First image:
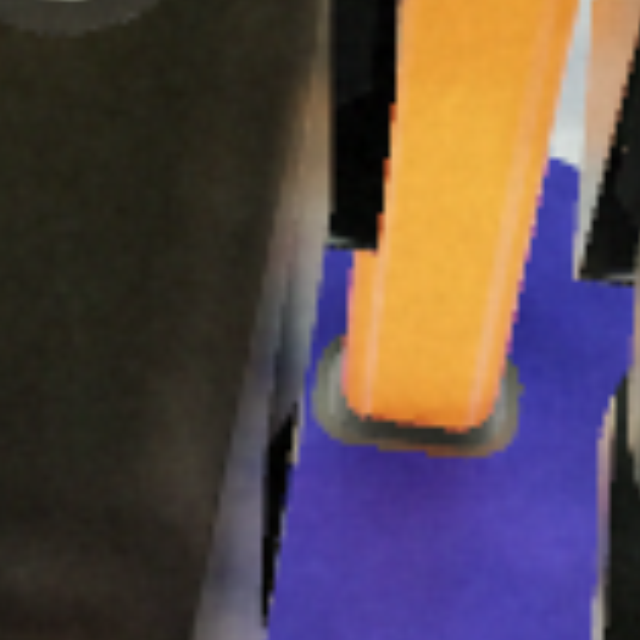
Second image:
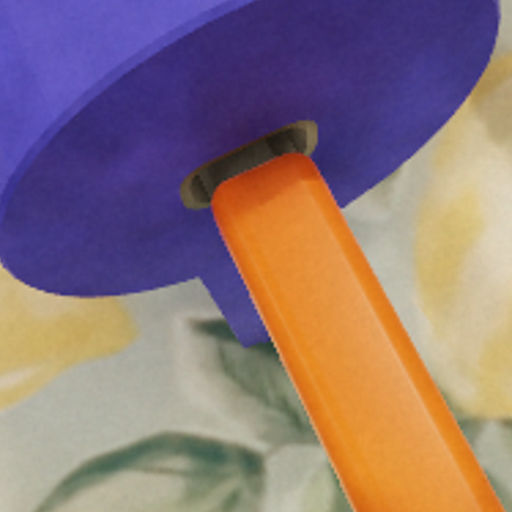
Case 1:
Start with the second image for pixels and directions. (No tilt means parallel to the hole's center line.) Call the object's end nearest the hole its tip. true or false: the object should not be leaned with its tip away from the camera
true

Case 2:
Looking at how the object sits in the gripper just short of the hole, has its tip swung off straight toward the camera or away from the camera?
Its tip has swung 4.7° away from the camera.

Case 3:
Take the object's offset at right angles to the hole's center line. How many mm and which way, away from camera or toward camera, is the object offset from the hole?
1.5 mm toward the camera.

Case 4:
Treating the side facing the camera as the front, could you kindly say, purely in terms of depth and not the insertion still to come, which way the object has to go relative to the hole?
Toward the back
